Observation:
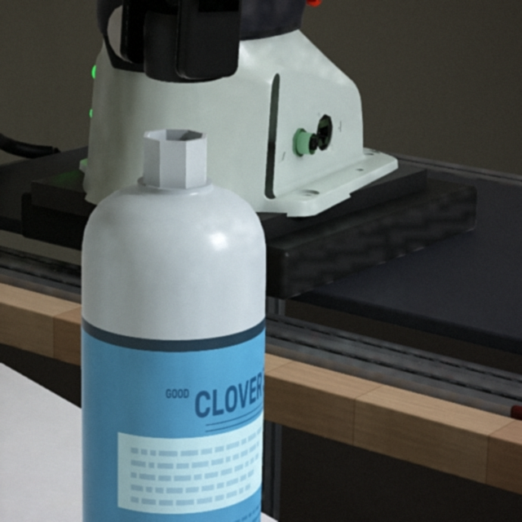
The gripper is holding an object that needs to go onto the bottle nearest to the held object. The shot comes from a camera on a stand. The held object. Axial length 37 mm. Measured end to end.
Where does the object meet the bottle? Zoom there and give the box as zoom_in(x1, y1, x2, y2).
zoom_in(120, 40, 260, 180)
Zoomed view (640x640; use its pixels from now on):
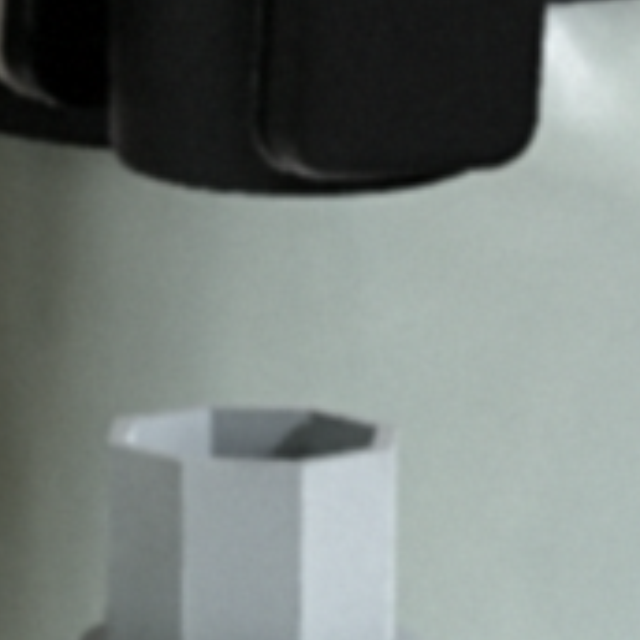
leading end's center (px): x=300, y=161
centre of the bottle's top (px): x=252, y=433
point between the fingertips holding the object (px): x=267, y=131
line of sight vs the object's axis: 78°
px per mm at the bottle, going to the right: 13.5
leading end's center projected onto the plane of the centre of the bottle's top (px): x=296, y=444

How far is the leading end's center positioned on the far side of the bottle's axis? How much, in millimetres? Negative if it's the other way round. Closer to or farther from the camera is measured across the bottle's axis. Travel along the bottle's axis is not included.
-3.6

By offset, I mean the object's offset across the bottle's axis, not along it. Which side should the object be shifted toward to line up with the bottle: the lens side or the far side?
the far side

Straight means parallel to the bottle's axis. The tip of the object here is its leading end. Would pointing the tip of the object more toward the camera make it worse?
No

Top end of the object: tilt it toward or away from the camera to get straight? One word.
away

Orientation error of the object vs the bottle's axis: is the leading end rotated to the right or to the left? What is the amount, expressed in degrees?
1° right

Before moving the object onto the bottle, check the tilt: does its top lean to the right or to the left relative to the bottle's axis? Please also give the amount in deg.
1° left
